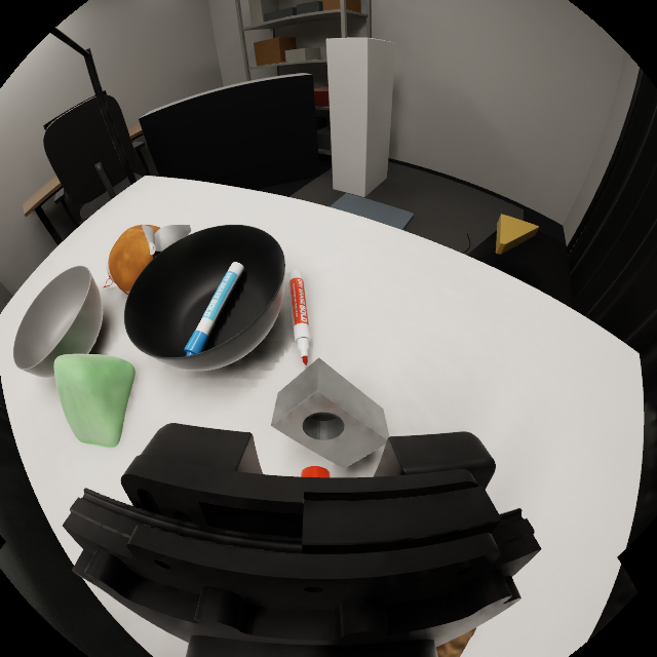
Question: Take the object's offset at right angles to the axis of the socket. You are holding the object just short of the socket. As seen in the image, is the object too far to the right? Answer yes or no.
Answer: No

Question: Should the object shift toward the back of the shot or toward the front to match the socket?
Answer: Toward the front

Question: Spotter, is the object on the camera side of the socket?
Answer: No

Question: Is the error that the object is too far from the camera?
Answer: Yes
